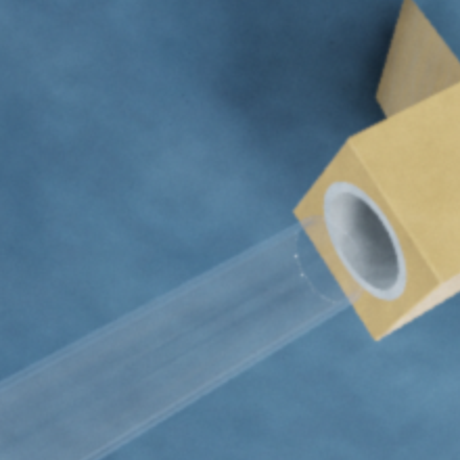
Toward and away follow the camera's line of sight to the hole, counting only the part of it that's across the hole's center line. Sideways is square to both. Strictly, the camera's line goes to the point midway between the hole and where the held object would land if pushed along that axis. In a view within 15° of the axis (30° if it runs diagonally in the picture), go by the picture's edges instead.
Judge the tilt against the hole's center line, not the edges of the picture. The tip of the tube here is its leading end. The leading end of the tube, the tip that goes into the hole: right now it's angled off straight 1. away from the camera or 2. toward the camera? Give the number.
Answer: 1

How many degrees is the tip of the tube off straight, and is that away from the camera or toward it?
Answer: 14°, away from the camera

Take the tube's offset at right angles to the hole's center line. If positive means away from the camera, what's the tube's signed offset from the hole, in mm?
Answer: +11.1 mm

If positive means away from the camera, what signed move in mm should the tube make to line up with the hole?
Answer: -11.1 mm
